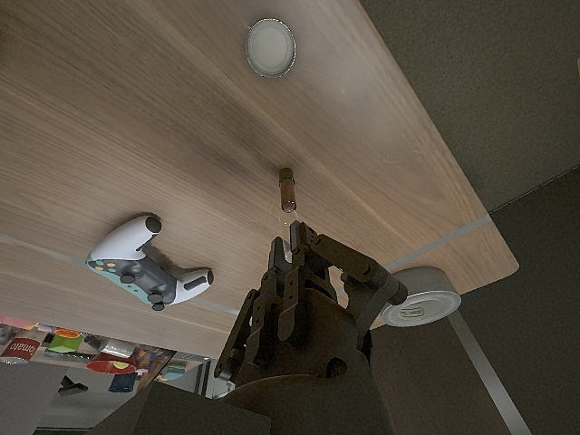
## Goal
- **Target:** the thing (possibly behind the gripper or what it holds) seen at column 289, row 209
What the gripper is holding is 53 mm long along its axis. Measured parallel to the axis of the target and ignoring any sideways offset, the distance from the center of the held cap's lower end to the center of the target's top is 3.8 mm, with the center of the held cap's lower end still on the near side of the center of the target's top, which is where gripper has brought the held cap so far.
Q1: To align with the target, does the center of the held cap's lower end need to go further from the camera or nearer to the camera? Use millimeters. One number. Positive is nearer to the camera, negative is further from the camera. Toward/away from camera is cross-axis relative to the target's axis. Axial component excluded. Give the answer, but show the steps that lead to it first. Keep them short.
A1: Leading end at (288, 216), target at (289, 209)
Gap along the axis ≈ 3.8 mm
Pushed straight on, it lands at (287, 213)
Its miss has a component of 4.5 px further from the camera
Scale that way ≈ 0.76 px/mm
Offset = 4.5 / 0.76 = 5.9 mm
Answer: 5.9

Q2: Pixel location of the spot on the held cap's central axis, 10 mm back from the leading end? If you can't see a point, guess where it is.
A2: (289, 223)

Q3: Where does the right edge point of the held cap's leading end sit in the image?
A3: (297, 215)

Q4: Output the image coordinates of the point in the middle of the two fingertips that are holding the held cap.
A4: (292, 241)

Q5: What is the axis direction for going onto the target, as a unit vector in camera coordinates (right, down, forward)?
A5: [-0.06, -0.68, 0.73]

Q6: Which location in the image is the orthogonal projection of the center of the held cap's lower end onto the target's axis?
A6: (289, 212)

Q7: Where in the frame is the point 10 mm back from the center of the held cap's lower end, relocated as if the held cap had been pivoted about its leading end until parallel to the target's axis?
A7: (288, 223)

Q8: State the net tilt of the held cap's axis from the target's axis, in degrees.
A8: 6
